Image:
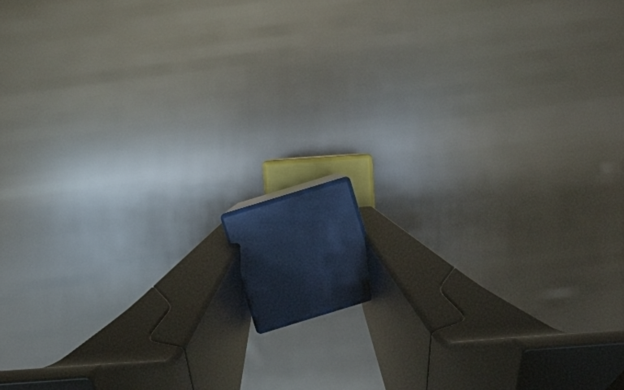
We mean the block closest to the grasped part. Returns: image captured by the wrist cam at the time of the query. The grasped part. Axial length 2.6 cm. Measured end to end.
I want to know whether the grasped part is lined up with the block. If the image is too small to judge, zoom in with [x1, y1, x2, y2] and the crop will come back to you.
[100, 50, 400, 350]
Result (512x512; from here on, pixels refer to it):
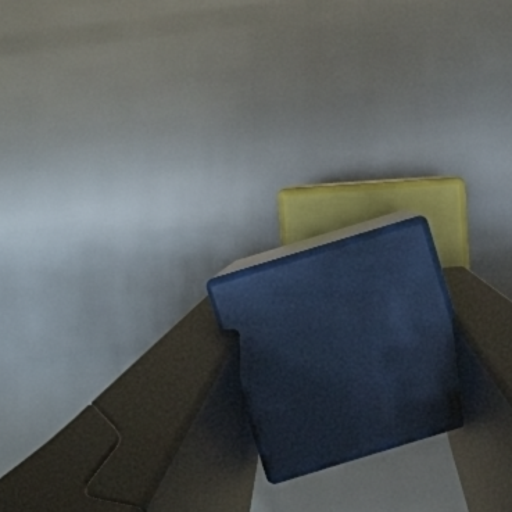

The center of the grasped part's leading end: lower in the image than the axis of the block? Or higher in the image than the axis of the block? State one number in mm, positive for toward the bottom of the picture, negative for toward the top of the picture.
5.0

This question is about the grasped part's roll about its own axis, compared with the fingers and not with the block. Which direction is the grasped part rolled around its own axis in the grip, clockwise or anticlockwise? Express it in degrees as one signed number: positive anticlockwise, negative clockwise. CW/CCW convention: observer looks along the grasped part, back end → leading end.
13.3

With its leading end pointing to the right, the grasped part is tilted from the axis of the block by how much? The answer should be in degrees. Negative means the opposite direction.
-0.4

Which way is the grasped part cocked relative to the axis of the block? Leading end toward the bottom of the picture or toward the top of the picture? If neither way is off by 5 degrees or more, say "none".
none

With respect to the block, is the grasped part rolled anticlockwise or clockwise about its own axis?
anticlockwise

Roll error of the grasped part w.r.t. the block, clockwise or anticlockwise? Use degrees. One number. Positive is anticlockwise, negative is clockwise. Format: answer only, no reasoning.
13.1

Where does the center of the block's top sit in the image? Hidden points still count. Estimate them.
[377, 276]

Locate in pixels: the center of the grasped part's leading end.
[345, 318]

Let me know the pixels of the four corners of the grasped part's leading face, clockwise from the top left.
[230, 261], [409, 207], [458, 374], [282, 428]

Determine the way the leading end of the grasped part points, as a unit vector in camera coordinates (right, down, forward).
[-0.02, -0.07, 1.00]

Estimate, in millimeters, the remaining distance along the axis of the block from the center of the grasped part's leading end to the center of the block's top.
Unclear from nearly end-on: probably 0 to 13 mm. A side view would settle it.

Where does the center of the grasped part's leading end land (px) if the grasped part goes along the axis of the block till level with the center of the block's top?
[345, 310]
